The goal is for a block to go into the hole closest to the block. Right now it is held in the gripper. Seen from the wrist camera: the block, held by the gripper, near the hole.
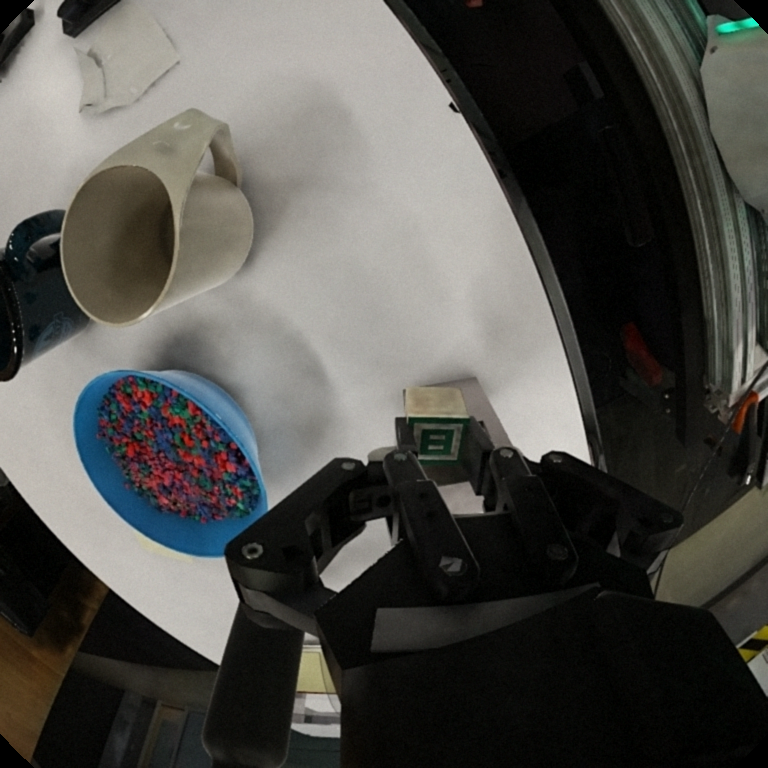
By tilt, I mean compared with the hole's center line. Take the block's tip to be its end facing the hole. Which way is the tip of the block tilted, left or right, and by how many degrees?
Left, 13 degrees
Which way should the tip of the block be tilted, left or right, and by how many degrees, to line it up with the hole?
Right, 13 degrees
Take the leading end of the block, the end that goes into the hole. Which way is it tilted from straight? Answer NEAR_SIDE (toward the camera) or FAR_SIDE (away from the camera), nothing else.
FAR_SIDE
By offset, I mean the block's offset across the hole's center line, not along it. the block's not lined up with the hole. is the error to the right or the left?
to the left
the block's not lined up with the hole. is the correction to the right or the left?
to the right
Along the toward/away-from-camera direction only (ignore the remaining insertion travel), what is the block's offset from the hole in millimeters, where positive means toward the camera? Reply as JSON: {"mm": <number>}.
{"mm": 12.7}
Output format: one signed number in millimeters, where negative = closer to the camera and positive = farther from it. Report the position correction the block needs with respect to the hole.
12.7
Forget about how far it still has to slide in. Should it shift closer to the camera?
No
